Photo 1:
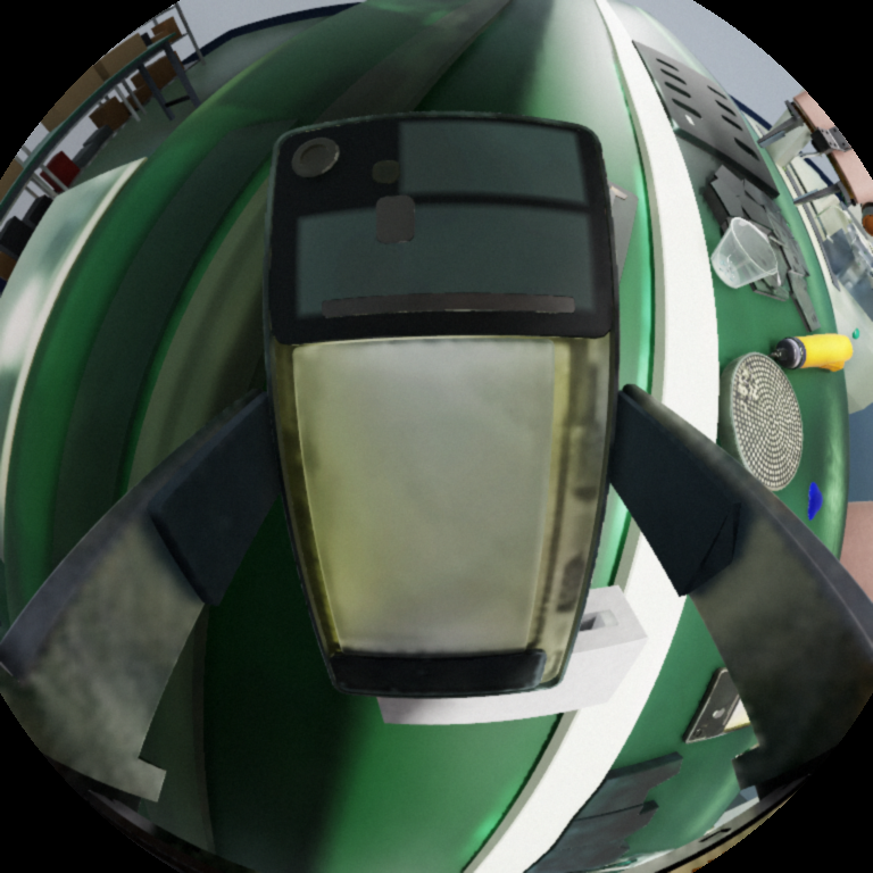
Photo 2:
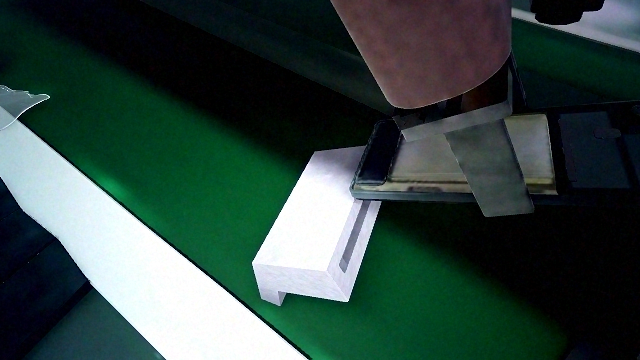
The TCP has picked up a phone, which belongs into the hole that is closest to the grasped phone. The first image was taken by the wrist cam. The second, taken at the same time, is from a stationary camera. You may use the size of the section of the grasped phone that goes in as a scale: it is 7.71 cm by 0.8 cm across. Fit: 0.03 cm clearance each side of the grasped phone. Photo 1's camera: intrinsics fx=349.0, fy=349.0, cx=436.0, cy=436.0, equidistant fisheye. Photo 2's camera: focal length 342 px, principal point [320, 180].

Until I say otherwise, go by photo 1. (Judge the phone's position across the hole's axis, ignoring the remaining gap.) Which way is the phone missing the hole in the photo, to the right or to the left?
It's missing it to the left.
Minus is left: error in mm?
-21.4 mm
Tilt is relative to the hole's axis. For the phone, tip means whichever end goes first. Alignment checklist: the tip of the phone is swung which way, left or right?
right
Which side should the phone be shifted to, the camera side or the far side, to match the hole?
The far side, 34.7 mm.
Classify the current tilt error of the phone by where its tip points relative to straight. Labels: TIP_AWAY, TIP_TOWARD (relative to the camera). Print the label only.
TIP_TOWARD
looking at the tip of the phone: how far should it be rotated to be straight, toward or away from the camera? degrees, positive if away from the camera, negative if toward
+5°
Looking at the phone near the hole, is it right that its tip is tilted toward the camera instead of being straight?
Yes
